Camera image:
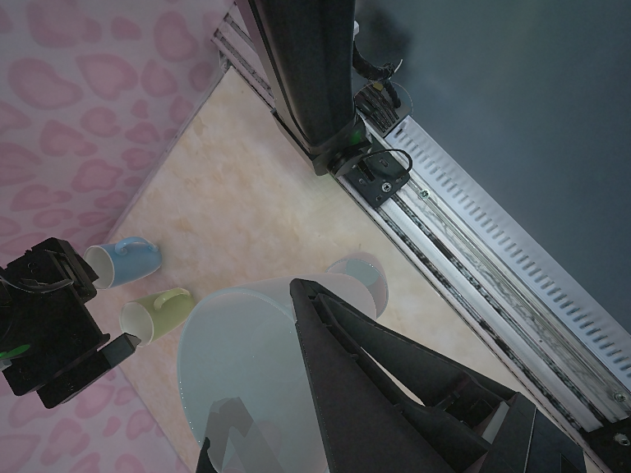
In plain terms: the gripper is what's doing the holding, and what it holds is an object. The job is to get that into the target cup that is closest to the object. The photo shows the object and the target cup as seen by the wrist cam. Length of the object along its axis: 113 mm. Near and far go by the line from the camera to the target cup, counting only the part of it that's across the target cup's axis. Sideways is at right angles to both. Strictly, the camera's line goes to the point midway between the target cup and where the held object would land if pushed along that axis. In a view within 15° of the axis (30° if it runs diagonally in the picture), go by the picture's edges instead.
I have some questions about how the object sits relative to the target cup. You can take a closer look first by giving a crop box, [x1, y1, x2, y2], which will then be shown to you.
[100, 103, 470, 473]
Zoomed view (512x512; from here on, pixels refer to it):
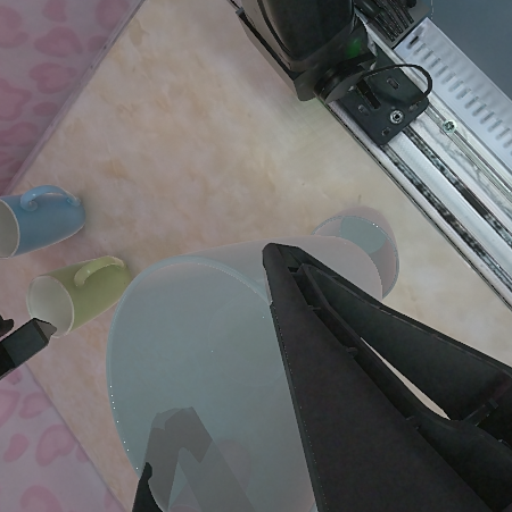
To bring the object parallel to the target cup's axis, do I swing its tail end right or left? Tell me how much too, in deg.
10° right
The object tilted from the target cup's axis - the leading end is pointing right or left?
Right
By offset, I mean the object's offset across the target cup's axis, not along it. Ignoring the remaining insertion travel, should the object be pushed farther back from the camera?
Yes.
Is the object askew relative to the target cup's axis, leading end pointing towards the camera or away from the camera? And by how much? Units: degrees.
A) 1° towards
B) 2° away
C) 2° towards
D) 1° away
B
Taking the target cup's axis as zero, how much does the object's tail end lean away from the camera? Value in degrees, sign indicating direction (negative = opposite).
-2
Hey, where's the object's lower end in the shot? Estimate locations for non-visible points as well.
(333, 284)
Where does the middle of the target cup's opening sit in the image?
(349, 262)
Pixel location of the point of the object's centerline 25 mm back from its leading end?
(317, 298)
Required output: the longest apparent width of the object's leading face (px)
102
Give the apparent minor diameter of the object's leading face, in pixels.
88
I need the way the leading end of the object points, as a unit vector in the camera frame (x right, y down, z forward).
[0.43, 0.00, 0.90]
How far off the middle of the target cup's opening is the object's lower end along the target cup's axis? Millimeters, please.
Can't tell exactly at this size: roughly 61 to 90 mm. A closer look would settle it.
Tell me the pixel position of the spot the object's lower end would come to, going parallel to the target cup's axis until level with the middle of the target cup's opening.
(352, 245)
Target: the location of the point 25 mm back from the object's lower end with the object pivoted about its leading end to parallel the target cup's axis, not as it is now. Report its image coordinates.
(323, 303)
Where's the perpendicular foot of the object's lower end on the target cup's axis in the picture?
(329, 307)
